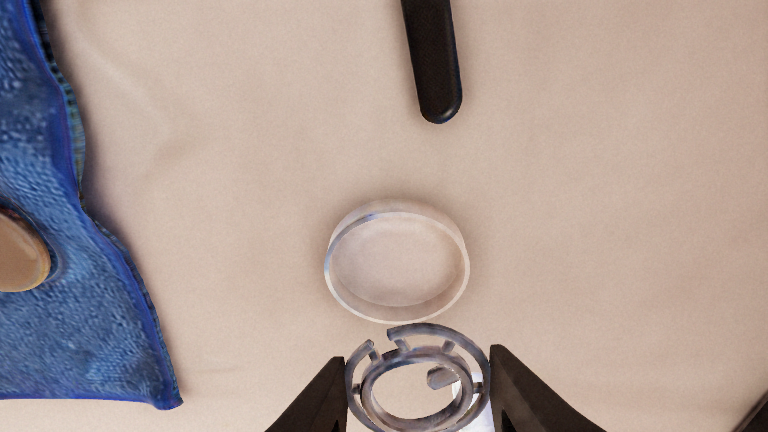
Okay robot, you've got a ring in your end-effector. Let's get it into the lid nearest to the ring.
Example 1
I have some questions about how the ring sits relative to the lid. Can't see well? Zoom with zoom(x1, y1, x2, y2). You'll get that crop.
zoom(270, 102, 600, 432)
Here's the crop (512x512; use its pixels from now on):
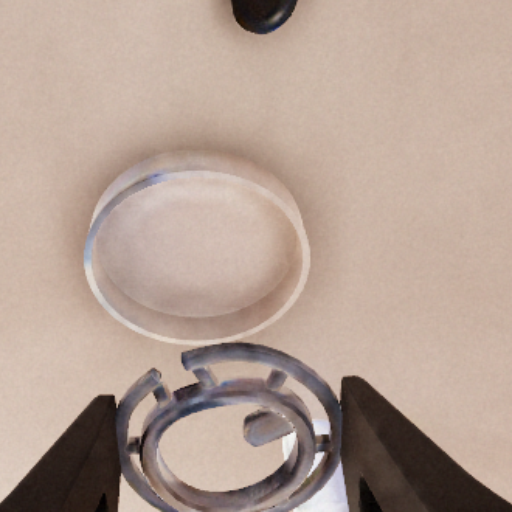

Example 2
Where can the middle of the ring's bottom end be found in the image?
(223, 434)

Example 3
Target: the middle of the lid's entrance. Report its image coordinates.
(196, 266)

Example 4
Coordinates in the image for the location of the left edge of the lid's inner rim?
(91, 268)

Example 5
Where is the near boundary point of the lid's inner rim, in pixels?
(193, 176)

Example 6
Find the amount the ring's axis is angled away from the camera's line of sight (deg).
46

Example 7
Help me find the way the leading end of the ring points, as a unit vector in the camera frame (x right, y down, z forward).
[0.03, -0.42, 0.91]

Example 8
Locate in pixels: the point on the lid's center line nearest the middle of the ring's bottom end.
(198, 414)

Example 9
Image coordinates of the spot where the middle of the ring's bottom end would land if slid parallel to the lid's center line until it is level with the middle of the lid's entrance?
(216, 284)

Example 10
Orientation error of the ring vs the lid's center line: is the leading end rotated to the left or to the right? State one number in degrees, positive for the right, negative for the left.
1

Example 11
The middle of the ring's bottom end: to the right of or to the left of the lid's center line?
Right

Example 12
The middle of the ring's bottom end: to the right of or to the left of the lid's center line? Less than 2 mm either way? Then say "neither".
Right

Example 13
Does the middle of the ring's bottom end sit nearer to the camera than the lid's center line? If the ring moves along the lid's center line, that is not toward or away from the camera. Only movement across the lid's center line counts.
No

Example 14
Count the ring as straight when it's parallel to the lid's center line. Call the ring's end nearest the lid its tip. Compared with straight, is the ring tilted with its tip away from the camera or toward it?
It's tilted with its tip away from the camera.

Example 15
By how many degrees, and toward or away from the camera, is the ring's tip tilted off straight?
8 degrees, away from the camera.

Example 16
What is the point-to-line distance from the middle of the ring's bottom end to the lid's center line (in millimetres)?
6.7
